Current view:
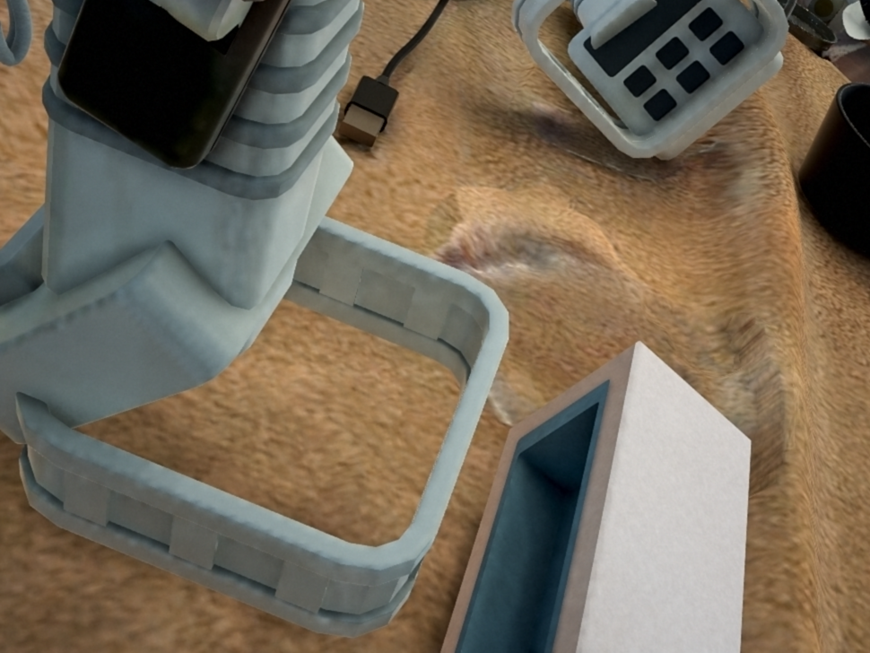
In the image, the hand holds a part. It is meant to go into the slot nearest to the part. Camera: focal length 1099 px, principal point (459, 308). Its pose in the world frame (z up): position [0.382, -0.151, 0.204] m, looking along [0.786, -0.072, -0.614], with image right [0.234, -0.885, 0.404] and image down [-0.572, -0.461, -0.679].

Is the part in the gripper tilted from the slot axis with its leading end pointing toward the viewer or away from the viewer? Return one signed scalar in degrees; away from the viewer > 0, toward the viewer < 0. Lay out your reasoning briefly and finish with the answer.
If it were straight, the part would be seen about 71° from end-on
It's seen about 88° from end-on
Its rear end leans 88 - 71 = 17° away from the viewer, so its leading end points toward the viewer
Final answer: -17
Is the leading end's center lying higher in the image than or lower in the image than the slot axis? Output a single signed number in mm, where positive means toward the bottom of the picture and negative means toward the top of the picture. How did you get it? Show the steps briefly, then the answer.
Leading end at (460, 462), slot at (523, 560)
Gap along the axis ≈ 20.3 mm
Pushed straight in, it lands at (535, 523)
Its miss has a component of 36.4 px toward the top of the picture
Scale that way ≈ 5.15 px/mm
Offset = 36.4 / 5.15 = 7.1 mm
Final answer: -7.1
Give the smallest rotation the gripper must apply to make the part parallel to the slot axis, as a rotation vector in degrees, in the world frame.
[24, 0, 1]
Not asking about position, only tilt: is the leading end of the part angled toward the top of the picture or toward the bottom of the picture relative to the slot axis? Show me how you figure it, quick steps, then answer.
Leading end at (460, 462)
50 mm back along its center line: (222, 366)
If it were straight, that would be at (259, 299)
The difference has a component of 76.8 px toward the bottom of the picture
At about 5.34 px/mm, that's 76.8 / 5.34 = 14.4 mm
Its rear end leans asin(14.4 / 50) = 17° that way, so its leading end points toward the top of the picture
Final answer: Up
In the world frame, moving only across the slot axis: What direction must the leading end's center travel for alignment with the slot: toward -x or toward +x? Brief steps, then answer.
Move toward the bottom of the picture ≈ 7.1 mm, along [-0.68, 0.20, -0.70]
Move away from the viewer ≈ -6.1 mm, along [0.73, 0.19, -0.66]
x: 7.1 × -0.68 + -6.1 × 0.73 = -9.3 mm
Final answer: -x
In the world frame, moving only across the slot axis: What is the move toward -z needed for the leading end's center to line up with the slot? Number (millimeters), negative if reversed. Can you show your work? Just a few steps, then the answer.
Move toward the bottom of the picture ≈ 7.1 mm, along [-0.68, 0.20, -0.70]
Move away from the viewer ≈ -6.1 mm, along [0.73, 0.19, -0.66]
z: 7.1 × -0.7 + -6.1 × -0.66 = -0.9 mm
Final answer: 0.9
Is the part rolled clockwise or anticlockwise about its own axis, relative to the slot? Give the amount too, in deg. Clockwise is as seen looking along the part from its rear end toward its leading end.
6° clockwise
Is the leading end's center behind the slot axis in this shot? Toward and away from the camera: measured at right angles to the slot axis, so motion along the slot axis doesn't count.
Yes
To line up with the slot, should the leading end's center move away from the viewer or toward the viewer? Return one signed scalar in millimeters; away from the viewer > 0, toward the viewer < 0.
-6.1
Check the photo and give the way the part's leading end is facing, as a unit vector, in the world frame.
[-0.01, -0.99, 0.14]
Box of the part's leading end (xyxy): [396, 317, 516, 626]
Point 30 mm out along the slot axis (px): (407, 467)
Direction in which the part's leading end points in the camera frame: [0.93, 0.37, -0.02]
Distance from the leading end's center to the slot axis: 9.3 mm
